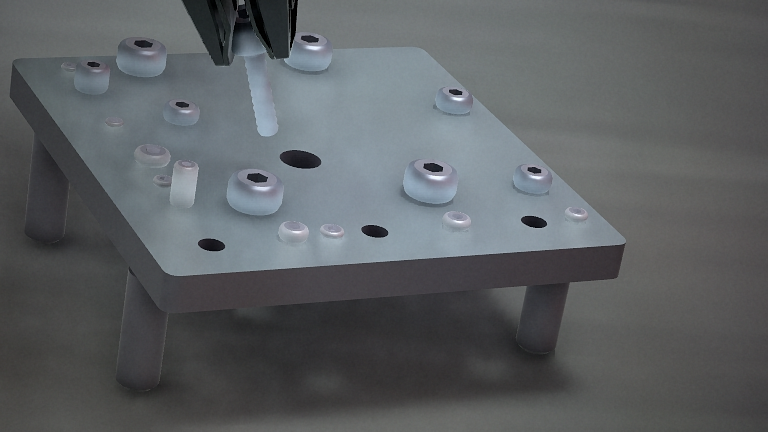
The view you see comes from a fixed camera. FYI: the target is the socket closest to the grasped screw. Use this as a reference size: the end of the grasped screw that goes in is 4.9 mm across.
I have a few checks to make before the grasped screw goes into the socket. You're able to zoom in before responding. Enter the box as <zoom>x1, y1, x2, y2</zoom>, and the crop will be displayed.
<zoom>150, 40, 350, 240</zoom>
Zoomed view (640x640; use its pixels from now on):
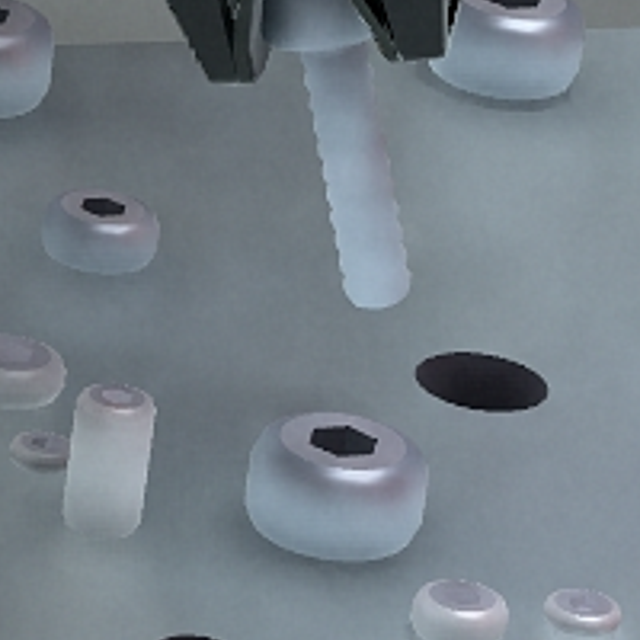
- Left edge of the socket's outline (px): (413,371)
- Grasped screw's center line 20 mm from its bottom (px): (335,54)
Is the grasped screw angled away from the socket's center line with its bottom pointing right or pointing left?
Right
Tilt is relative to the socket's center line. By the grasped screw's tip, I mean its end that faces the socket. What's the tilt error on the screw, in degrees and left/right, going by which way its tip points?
16° right
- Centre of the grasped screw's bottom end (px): (379,292)
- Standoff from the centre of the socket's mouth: 9 mm
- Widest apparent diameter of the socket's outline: 135 px
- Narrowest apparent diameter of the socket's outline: 57 px
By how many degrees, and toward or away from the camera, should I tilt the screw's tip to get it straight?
9 degrees, toward the camera.
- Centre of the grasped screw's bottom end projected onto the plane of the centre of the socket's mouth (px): (362,403)
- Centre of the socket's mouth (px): (481,382)
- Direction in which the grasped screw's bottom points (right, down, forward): [0.13, 0.82, 0.56]
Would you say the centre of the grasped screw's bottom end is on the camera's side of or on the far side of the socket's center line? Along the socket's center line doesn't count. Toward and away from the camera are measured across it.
Camera's side
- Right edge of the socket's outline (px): (549,392)
